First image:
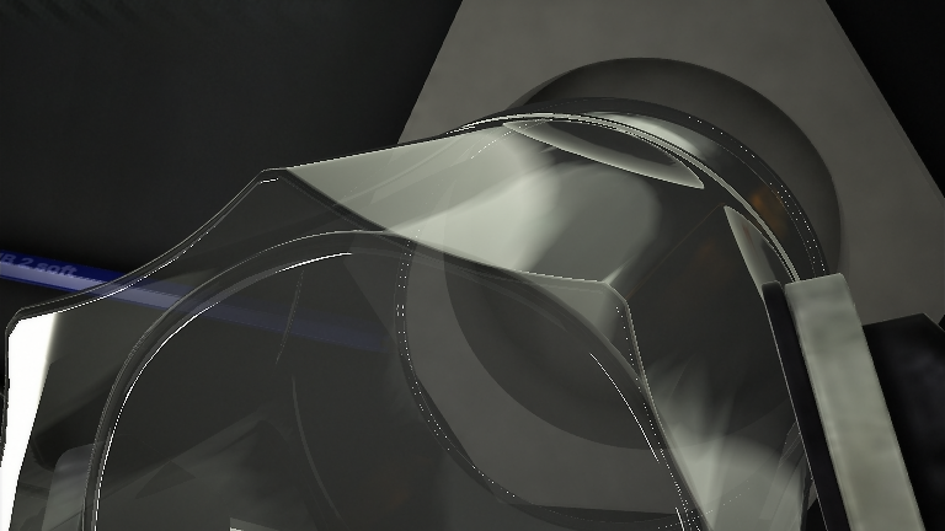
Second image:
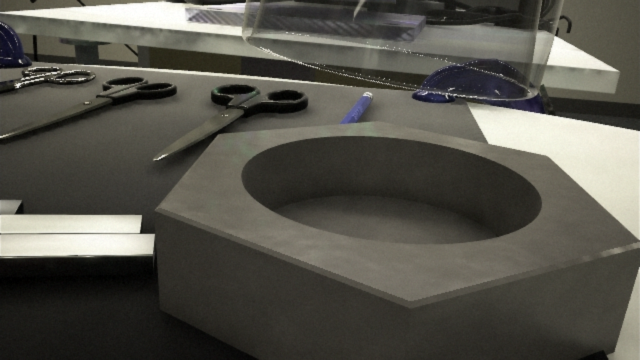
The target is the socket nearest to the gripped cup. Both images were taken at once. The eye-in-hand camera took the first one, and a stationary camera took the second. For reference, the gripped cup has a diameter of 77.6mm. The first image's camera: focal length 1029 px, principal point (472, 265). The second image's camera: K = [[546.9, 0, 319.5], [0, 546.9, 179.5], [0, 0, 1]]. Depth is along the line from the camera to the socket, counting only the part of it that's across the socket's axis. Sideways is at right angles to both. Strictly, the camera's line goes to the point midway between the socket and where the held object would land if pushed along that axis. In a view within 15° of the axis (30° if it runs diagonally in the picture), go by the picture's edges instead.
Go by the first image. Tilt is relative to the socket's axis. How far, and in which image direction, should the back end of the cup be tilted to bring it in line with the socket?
4° to the right
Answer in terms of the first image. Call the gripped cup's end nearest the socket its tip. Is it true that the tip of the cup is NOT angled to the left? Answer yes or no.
yes
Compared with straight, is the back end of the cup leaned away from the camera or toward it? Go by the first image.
Toward the camera
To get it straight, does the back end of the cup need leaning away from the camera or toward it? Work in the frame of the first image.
Away from the camera
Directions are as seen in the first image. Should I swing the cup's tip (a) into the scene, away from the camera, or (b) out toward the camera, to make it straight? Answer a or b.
b
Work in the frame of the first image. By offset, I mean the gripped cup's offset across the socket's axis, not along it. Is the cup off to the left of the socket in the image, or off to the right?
It's off to the left.
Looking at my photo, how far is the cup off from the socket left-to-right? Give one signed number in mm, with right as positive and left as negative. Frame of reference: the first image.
-0.9 mm
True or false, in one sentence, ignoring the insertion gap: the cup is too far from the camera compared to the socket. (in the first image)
True, it is too far from the camera.
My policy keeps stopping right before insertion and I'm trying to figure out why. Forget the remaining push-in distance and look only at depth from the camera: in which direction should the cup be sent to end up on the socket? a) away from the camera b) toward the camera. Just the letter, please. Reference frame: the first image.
b
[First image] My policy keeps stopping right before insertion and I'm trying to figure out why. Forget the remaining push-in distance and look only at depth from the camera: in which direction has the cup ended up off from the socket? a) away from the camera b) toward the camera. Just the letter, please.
a
